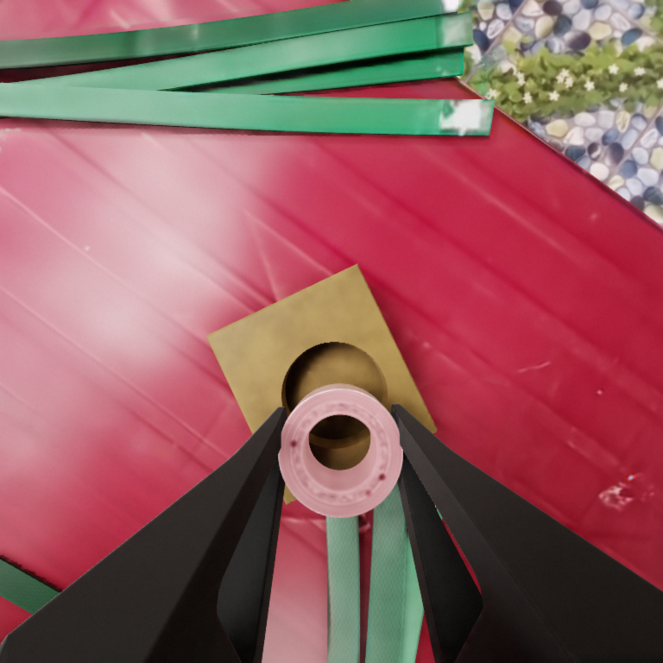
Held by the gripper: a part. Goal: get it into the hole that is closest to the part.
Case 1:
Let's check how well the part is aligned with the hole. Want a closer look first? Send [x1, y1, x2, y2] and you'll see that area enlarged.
[170, 250, 480, 560]
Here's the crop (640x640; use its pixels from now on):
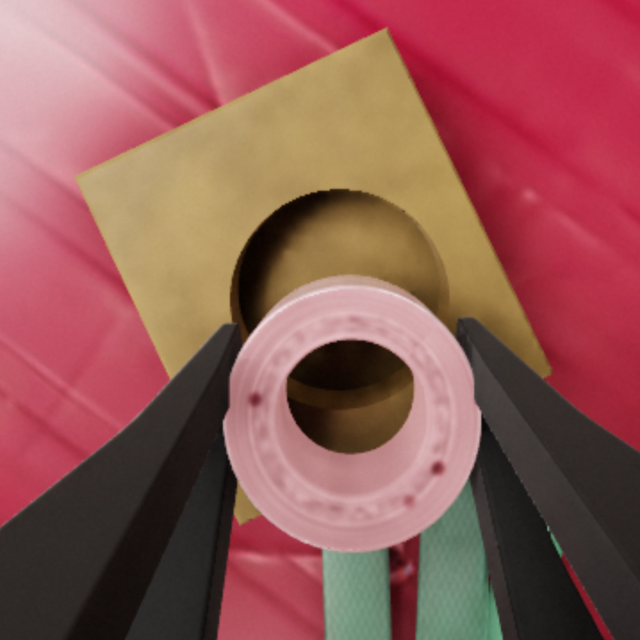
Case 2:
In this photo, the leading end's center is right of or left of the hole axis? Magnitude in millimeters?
0 mm
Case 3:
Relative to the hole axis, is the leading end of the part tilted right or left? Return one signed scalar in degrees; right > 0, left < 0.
1
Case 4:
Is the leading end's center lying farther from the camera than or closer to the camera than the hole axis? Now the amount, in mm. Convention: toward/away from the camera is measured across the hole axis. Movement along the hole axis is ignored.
farther, 16 mm
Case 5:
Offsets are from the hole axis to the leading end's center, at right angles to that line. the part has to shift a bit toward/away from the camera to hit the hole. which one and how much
toward, 16 mm
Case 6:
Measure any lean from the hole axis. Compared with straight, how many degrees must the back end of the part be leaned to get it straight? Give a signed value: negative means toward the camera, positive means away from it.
+4°
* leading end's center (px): (350, 386)
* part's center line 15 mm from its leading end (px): (351, 413)
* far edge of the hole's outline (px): (349, 409)
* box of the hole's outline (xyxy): [230, 190, 448, 409]
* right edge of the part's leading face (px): (460, 376)
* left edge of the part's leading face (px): (240, 396)
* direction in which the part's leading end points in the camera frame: [0.01, 0.08, 1.00]
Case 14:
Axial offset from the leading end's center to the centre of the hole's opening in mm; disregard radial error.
Unclear when looking along the axis: about 0 to 12 mm. A look from the side would settle it.
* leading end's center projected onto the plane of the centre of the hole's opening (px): (349, 381)
